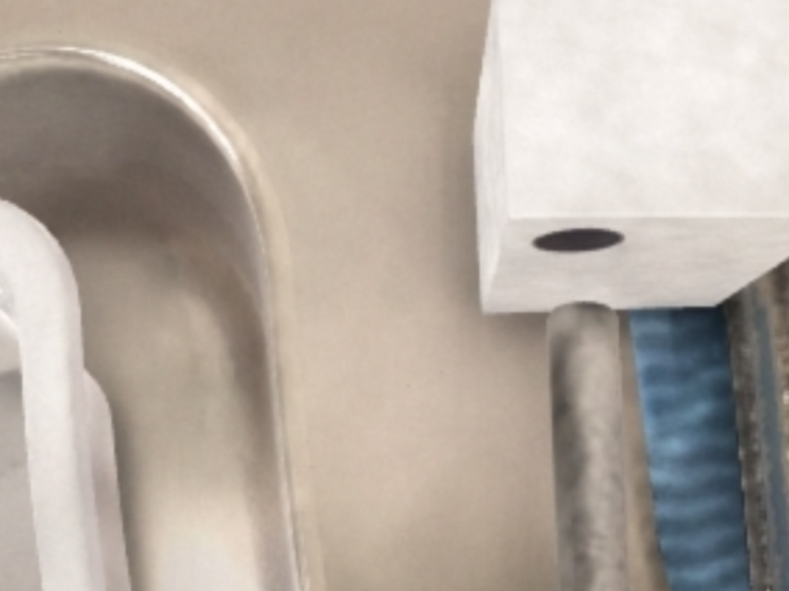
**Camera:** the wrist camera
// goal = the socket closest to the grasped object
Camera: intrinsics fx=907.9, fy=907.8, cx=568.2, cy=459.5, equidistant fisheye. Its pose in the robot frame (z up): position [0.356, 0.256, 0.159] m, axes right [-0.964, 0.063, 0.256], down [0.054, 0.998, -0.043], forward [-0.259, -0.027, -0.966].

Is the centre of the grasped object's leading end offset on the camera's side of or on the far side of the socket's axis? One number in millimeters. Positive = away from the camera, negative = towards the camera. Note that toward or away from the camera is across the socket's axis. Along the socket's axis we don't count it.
8.2
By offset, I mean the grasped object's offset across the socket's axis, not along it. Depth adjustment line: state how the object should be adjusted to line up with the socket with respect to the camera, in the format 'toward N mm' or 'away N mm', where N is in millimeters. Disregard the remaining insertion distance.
toward 8.2 mm
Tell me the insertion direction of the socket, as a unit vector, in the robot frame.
[0.00, -1.00, 0.00]
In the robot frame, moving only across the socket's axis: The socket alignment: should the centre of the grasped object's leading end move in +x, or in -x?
+x
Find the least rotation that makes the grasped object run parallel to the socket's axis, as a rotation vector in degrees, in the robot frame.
[-5, 0, 2]
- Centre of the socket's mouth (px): (578, 240)
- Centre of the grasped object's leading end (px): (581, 307)
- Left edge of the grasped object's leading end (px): (546, 309)
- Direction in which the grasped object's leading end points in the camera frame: [-0.06, -0.99, 0.11]
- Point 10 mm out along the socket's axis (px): (583, 312)
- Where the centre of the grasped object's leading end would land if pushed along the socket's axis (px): (577, 255)
